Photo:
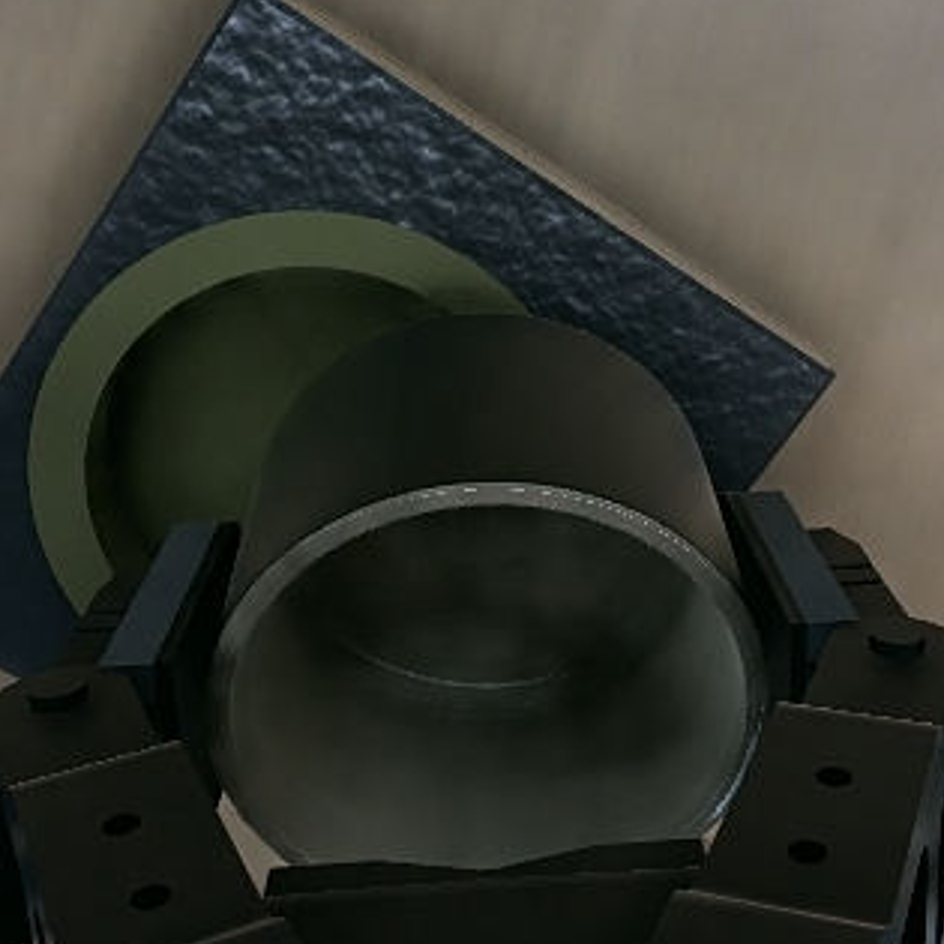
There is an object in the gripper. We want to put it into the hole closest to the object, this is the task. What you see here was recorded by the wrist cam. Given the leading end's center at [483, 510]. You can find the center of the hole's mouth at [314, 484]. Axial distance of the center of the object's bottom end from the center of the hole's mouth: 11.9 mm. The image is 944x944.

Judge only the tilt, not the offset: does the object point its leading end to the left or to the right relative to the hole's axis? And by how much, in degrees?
left, 1.2°
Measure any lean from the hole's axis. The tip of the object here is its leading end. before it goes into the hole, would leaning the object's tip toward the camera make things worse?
yes
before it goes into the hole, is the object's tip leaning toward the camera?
yes
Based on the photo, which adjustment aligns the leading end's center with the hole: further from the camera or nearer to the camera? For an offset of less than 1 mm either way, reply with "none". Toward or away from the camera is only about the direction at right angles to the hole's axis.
further
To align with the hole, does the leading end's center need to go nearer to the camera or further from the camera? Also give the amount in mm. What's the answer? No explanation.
further, 3.5 mm
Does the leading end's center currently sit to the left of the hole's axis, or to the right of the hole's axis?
right
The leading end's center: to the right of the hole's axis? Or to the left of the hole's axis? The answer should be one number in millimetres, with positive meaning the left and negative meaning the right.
-21.4
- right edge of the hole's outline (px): [536, 504]
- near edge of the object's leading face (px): [511, 309]
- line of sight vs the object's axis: 33.2°
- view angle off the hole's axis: 22.6°
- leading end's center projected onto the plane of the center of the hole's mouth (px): [481, 475]
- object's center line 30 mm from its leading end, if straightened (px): [488, 624]
